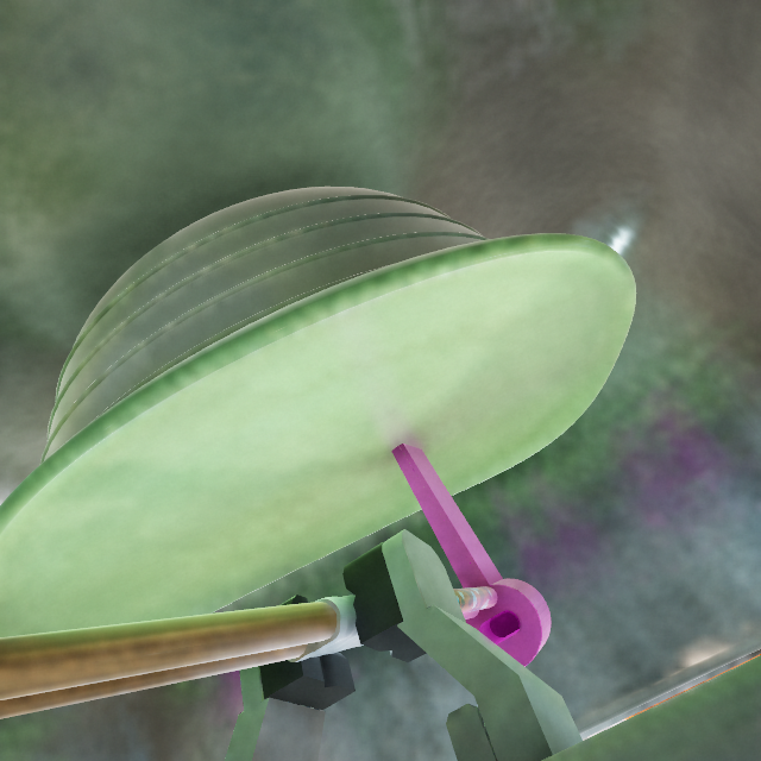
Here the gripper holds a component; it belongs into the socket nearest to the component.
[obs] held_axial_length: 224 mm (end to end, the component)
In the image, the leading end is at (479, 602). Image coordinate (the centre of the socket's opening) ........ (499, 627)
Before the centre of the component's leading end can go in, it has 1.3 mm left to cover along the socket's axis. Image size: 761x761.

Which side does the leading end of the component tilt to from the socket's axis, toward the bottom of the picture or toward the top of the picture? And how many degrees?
4 degrees down
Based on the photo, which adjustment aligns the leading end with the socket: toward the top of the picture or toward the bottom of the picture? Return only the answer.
Down
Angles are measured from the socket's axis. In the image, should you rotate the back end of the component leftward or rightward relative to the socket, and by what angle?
Rightward, 2°
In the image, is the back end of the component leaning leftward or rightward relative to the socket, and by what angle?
Leftward, 2°
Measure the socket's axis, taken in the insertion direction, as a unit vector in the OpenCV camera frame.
[0.37, 0.20, 0.91]
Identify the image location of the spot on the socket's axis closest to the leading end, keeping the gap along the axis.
(498, 628)
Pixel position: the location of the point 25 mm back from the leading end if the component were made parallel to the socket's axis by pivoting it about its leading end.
(461, 611)
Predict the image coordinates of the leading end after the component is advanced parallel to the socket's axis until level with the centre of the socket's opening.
(480, 601)
